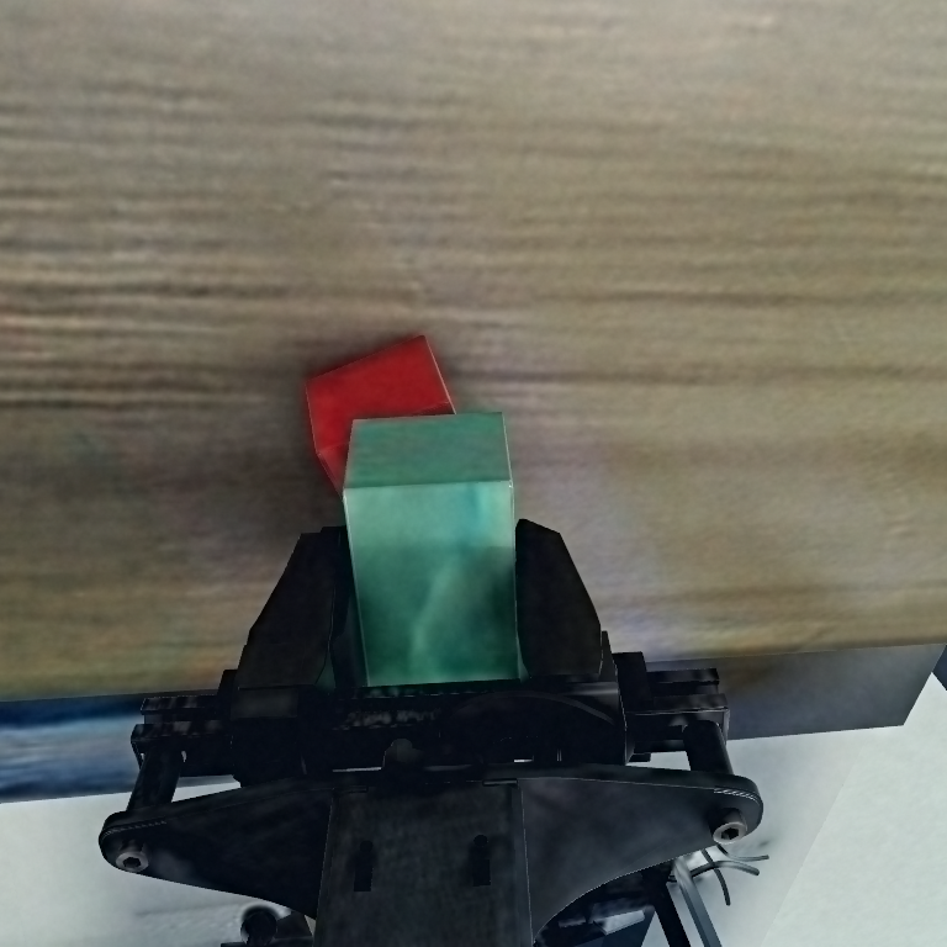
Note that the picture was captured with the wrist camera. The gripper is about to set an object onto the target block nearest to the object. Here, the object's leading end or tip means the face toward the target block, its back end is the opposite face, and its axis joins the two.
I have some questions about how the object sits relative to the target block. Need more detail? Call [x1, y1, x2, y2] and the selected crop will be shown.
[120, 260, 660, 800]
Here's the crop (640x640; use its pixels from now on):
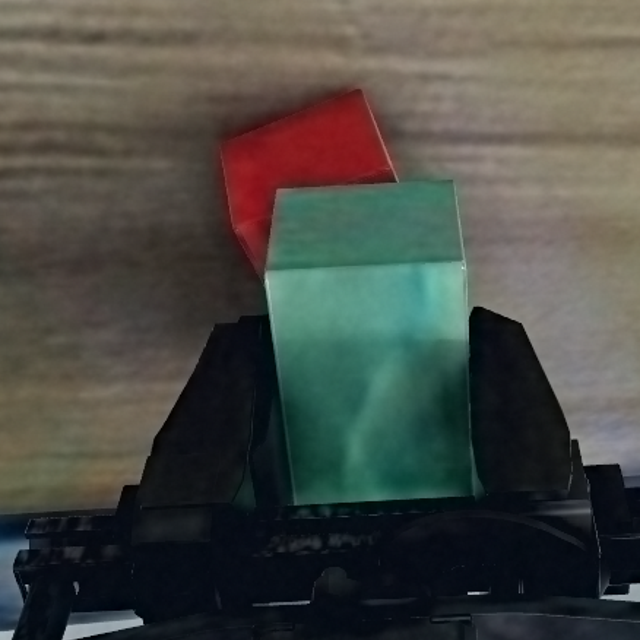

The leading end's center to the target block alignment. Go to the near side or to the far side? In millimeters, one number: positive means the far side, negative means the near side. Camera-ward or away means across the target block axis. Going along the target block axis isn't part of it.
+2.8

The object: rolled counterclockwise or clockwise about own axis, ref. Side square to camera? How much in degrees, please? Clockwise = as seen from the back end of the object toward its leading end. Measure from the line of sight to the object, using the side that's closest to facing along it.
counterclockwise, 4°

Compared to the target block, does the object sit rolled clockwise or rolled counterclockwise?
clockwise

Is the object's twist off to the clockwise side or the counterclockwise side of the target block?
clockwise

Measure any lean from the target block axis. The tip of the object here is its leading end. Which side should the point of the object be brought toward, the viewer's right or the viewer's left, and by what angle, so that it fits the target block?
The viewer's left, 8°

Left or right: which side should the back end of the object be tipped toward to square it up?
Right

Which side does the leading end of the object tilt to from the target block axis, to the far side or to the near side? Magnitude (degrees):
far side, 9°

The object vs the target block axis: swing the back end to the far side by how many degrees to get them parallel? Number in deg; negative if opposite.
+9

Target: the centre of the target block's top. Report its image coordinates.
(369, 318)

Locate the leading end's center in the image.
(377, 332)

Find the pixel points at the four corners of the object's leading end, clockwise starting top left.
(275, 188), (454, 177), (466, 458), (309, 468)

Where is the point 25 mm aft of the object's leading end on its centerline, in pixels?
(378, 414)

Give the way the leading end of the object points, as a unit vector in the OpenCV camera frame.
[-0.03, -0.48, 0.88]

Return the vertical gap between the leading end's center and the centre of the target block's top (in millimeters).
7.7 mm

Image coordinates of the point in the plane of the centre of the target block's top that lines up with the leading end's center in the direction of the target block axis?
(369, 306)
